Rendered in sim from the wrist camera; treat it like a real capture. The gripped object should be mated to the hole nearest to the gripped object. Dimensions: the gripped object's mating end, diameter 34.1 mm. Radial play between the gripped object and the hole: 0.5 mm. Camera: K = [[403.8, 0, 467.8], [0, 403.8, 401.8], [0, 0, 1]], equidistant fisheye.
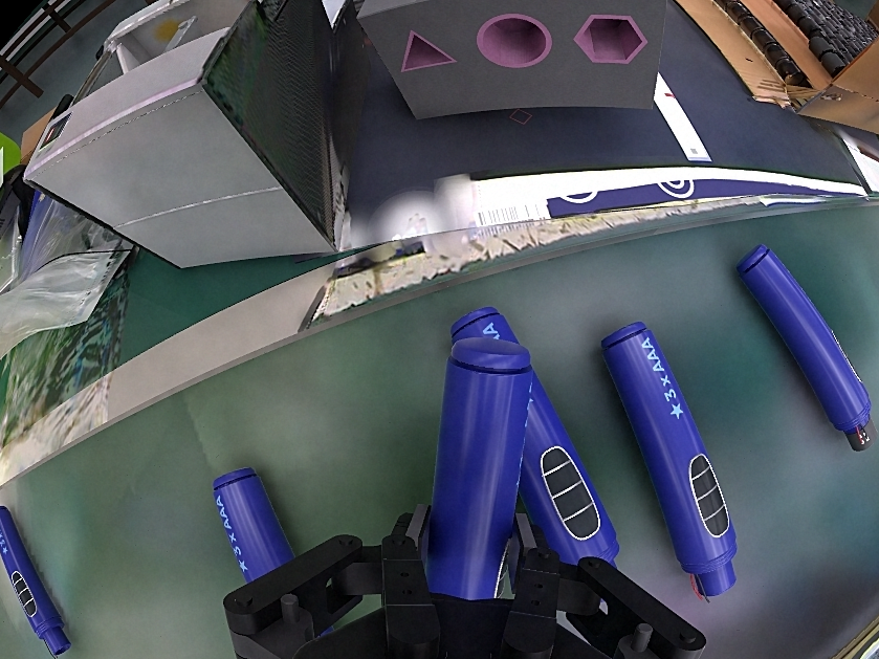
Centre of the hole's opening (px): [514, 41]
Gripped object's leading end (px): [492, 344]
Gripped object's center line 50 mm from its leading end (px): [478, 464]
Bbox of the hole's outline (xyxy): [482, 18, 546, 63]
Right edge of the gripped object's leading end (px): [529, 348]
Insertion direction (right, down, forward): [0.07, -1.00, 0.06]
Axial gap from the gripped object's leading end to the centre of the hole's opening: 176.7 mm
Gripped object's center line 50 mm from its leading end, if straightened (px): [482, 481]
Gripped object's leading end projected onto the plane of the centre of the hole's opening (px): [508, 41]
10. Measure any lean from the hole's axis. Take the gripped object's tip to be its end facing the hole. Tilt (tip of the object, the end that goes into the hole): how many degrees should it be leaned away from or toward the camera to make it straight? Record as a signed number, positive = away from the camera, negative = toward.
23°
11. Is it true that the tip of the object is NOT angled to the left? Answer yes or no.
yes
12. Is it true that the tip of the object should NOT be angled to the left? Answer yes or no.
no
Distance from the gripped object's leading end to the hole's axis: 3.2 mm
